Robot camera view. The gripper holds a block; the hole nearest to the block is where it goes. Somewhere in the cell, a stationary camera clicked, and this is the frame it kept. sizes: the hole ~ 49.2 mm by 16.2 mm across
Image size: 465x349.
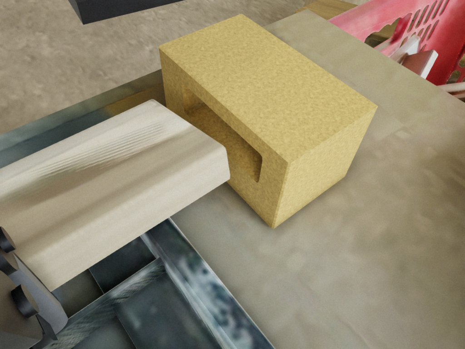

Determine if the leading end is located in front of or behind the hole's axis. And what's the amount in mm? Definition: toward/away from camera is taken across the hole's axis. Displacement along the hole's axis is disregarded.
In front, 5 mm
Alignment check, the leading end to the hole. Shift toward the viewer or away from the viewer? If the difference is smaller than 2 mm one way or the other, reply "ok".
Away
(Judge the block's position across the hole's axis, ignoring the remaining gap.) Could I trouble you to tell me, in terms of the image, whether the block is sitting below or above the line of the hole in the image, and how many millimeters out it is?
Above, 4 mm
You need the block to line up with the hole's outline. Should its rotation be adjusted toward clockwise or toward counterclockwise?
It should be adjusted toward clockwise.
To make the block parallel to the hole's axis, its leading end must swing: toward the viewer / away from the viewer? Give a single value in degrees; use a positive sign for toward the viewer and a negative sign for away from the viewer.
+1
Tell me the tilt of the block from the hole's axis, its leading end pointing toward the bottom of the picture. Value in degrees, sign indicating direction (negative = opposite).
0
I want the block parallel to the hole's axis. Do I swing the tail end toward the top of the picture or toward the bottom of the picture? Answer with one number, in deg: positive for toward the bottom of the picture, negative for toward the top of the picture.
0
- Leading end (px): (188,135)
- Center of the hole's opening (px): (218,131)
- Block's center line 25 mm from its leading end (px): (127,168)
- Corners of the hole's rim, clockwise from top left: (181,81), (263,156), (258,184), (184,111)
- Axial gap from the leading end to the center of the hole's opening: 14 mm
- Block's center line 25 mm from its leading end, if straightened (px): (126,167)
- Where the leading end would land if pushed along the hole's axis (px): (218,119)
